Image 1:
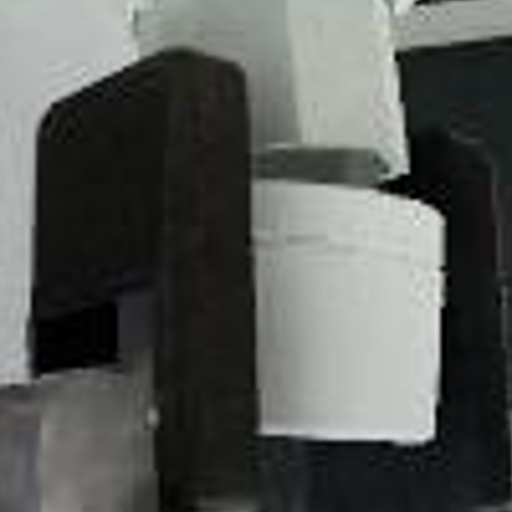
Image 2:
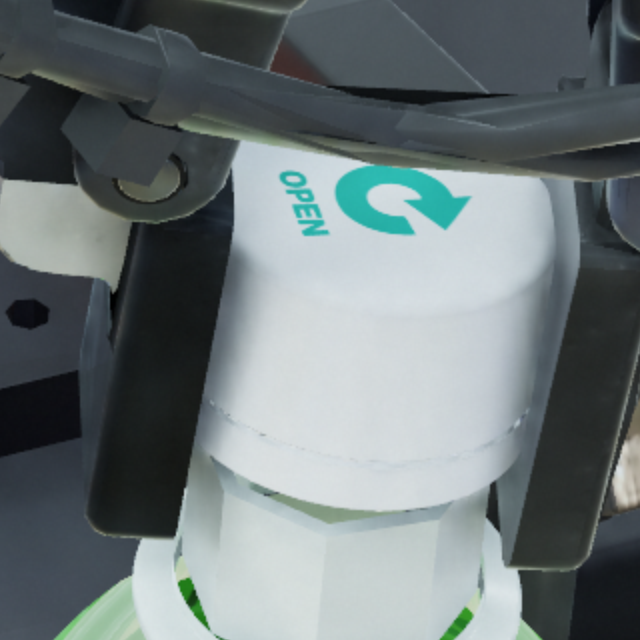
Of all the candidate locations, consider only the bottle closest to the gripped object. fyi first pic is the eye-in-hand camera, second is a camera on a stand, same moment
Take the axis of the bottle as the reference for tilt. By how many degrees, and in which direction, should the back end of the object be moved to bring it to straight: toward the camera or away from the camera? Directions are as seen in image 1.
2°, toward the camera
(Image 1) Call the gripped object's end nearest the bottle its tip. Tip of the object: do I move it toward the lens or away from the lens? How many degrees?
Away from the lens, 2°
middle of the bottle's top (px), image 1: (280,179)
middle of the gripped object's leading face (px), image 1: (281,209)
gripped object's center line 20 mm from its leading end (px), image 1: (269,427)
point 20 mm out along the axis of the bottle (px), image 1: (300,394)
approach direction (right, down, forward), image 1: [-0.08, -0.95, 0.30]
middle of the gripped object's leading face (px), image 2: (347,403)
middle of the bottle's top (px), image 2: (344,430)
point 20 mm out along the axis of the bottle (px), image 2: (361,252)
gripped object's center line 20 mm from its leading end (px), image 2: (380,204)
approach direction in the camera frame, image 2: [-0.03, 0.72, 0.69]
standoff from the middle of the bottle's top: 2.9 mm
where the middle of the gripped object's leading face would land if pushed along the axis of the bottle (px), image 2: (344,428)
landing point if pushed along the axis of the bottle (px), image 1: (278,179)
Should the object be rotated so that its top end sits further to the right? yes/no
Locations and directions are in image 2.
no
